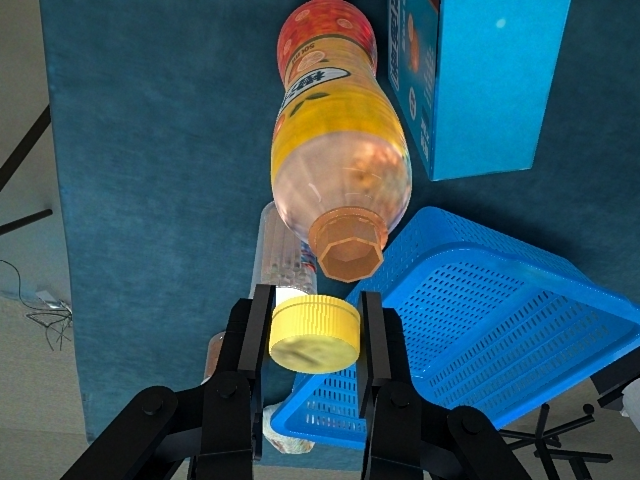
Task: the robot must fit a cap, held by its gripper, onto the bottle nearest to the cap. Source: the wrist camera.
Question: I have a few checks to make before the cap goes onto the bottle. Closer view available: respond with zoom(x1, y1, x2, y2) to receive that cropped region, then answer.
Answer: zoom(160, 180, 420, 440)
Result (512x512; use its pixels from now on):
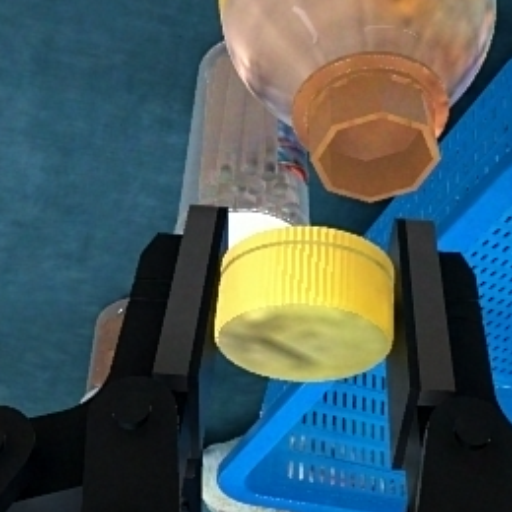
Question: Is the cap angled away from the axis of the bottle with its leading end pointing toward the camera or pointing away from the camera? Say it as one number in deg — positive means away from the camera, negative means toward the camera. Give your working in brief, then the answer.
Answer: Leading end at [307, 272]
10 mm back along its center line: [305, 324]
If it were straight, that would be at [310, 321]
The difference has a component of 3.4 px away from the camera
At about 3.36 px/mm, that's 3.4 / 3.36 = 1.0 mm
Its back end leans asin(1.0 / 10) = 6° that way, so its leading end points toward the camera
=> -6
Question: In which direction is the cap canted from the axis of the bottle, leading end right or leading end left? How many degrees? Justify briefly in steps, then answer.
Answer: Leading end at [307, 272]
10 mm back along its center line: [305, 324]
If it were straight, that would be at [310, 321]
The difference has a component of 5.6 px left
At about 5.96 px/mm, that's 5.6 / 5.96 = 0.9 mm
Its back end leans asin(0.9 / 10) = 5° that way, so its leading end points right
=> 5° right
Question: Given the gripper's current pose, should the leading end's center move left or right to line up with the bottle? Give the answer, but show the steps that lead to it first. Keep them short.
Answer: Leading end at [307, 272], bottle at [375, 159]
Gap along the axis ≈ 22.9 mm
Pushed straight on, it lands at [301, 176]
Its miss has a component of 75.2 px left
Scale that way ≈ 5.18 px/mm
Offset = 75.2 / 5.18 = 14.5 mm
=> Right
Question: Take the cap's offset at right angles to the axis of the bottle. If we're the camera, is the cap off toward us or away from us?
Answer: away from us
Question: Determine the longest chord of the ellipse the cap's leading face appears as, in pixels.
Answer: 174
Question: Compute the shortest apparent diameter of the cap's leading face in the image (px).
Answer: 88
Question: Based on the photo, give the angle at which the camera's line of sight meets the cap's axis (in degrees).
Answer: 60
